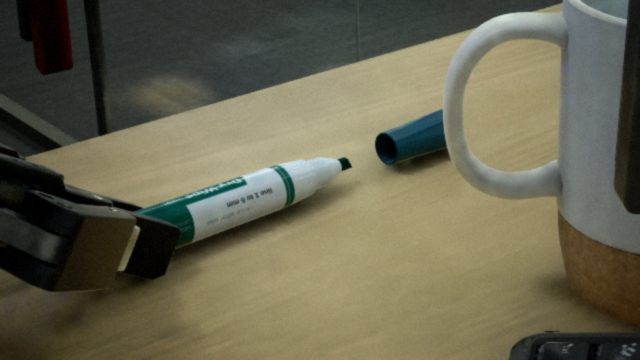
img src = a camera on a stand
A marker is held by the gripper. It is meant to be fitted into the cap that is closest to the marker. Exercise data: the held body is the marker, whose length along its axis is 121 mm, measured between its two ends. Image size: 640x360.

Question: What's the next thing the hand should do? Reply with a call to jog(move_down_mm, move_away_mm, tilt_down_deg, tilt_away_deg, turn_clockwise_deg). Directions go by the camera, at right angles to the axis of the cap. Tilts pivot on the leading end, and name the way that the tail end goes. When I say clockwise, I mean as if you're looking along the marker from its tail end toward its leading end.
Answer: jog(-0.7, -1.8, 0, 0, 0)
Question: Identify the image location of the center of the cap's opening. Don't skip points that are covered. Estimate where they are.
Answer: (386,148)
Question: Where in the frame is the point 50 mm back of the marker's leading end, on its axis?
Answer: (257,196)
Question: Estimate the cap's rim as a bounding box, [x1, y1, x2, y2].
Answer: [376, 134, 396, 163]
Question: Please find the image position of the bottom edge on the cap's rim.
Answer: (391,163)
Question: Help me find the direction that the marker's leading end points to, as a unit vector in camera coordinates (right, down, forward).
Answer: [0.76, -0.27, 0.60]
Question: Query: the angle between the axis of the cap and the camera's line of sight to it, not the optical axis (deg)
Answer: 51°
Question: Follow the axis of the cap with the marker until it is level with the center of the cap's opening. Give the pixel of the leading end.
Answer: (384,151)
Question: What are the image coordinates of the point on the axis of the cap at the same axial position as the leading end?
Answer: (352,161)
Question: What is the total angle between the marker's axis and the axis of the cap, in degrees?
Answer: 0°
